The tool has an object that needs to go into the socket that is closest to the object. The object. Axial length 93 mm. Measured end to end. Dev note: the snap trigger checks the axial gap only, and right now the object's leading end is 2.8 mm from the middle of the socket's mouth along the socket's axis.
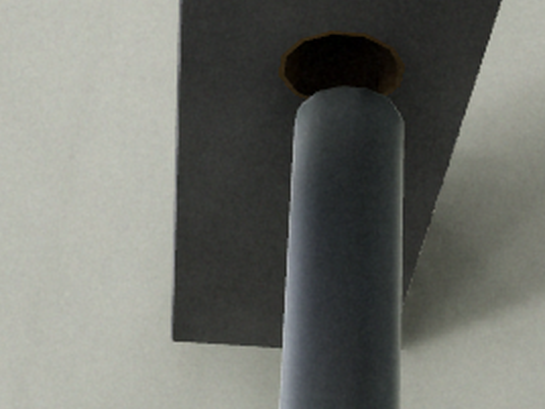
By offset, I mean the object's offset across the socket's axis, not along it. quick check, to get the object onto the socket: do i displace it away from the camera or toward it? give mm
toward the camera, 2.3 mm
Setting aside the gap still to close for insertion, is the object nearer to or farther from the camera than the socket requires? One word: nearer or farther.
farther
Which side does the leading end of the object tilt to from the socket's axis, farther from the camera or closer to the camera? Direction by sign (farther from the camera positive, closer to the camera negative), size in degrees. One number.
-1
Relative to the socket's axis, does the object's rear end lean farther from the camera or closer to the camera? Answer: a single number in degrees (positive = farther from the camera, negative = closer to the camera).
1
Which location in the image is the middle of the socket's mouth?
[341, 70]
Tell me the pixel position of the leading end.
[349, 111]
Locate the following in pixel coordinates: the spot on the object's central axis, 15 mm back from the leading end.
[344, 255]
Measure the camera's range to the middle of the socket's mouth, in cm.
13.5 cm
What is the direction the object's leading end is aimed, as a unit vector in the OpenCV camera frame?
[0.02, -0.89, 0.46]
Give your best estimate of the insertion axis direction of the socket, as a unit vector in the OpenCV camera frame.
[0.01, -0.88, 0.47]
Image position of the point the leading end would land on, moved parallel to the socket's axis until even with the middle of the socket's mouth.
[349, 85]
